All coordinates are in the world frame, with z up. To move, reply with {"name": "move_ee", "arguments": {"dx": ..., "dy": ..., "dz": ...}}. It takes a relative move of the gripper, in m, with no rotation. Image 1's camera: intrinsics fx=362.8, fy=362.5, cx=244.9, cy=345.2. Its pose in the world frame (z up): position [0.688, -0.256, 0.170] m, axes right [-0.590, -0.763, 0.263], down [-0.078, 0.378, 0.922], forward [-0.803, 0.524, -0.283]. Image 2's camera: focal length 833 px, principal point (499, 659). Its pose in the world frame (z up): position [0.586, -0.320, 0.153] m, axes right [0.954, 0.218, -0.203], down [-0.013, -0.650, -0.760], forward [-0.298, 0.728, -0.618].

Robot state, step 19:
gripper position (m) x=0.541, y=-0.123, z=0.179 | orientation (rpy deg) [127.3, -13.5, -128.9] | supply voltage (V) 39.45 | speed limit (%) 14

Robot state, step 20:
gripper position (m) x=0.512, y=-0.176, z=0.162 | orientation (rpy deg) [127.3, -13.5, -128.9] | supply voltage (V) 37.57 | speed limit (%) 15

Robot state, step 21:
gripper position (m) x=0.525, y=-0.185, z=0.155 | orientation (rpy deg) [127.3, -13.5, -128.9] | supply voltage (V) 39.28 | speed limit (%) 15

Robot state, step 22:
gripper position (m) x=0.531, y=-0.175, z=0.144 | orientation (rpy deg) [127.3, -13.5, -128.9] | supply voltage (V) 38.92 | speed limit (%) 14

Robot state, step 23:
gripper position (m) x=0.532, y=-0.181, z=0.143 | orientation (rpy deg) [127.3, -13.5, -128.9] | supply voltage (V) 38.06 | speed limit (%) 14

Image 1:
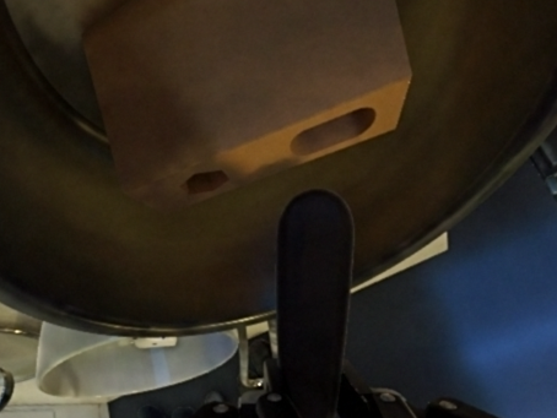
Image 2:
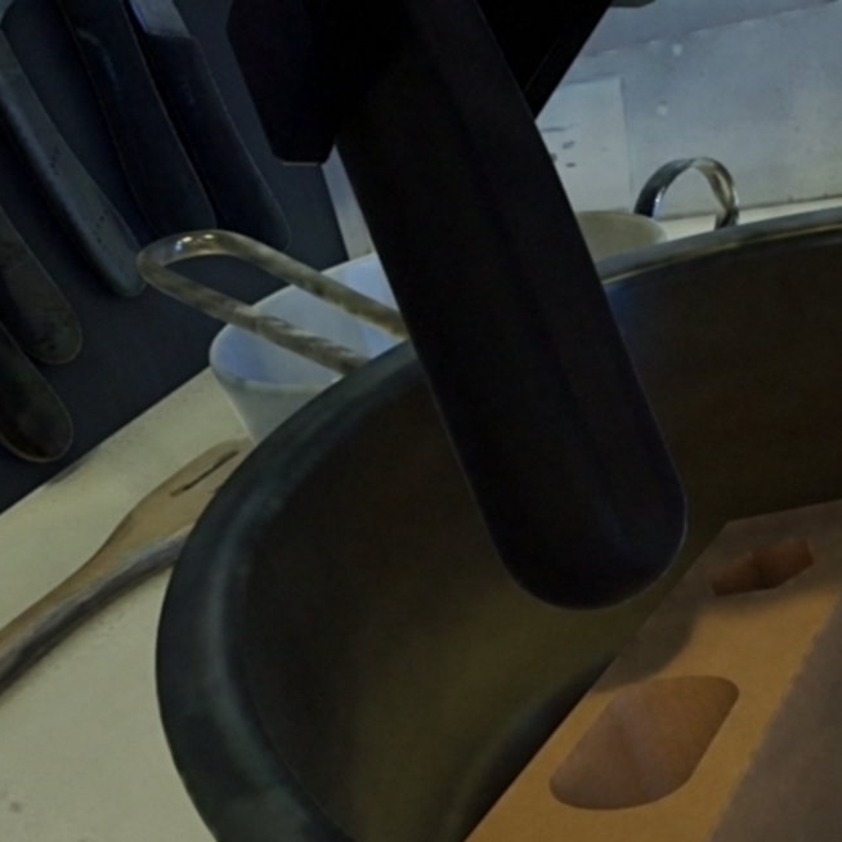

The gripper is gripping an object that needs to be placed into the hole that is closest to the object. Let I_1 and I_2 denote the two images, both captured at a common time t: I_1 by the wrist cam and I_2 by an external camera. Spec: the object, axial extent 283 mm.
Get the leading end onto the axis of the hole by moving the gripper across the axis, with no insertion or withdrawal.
{"name": "move_ee", "arguments": {"dx": -0.002, "dy": -0.009, "dz": 0.002}}
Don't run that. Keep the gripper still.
{"name": "move_ee", "arguments": {"dx": 0.000, "dy": 0.000, "dz": 0.000}}
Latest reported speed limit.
14%
